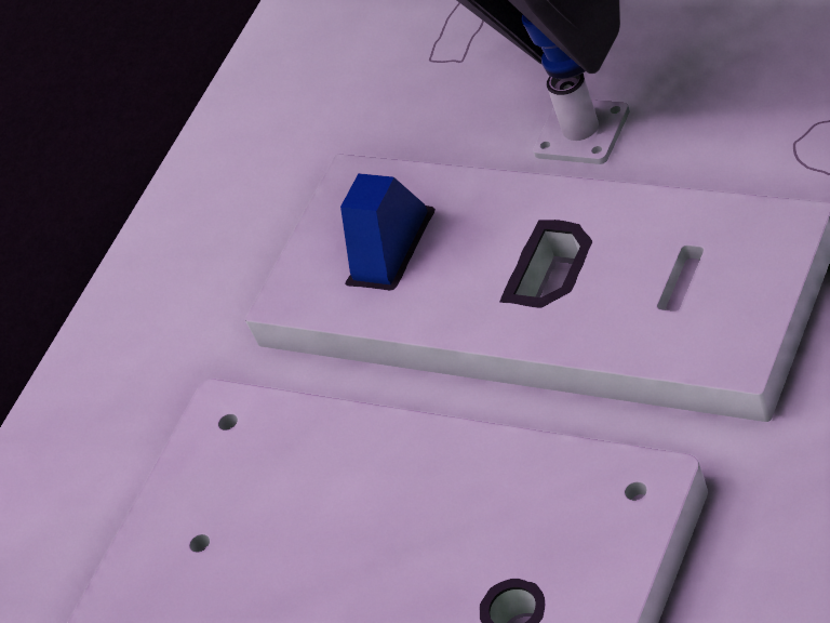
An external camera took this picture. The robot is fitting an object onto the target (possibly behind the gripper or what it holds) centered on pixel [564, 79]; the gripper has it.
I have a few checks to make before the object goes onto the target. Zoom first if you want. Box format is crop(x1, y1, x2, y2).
crop(540, 20, 650, 130)
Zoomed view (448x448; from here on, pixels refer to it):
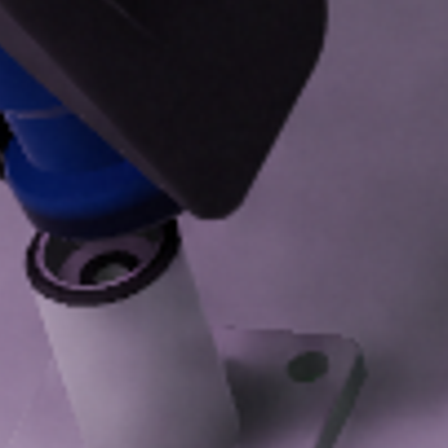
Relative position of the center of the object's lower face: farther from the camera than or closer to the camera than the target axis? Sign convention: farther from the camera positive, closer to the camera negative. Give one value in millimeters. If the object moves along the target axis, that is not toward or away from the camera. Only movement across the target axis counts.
2.2
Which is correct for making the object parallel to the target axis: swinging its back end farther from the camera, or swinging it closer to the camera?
Closer
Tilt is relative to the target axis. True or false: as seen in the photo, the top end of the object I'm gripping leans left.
True
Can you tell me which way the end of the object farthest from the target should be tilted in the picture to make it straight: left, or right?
Right
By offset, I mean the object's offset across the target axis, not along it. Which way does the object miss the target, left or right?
right
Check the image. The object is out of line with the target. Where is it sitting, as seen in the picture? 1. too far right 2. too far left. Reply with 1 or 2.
1
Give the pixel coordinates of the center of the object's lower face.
(144, 162)
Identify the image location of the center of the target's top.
(100, 243)
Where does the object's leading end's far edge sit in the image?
(126, 98)
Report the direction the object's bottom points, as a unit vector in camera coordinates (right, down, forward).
[0.44, 0.70, 0.57]
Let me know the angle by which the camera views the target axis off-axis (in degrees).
48.8
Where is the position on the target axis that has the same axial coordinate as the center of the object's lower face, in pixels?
(88, 209)
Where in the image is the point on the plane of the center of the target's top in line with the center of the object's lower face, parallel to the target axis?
(155, 196)
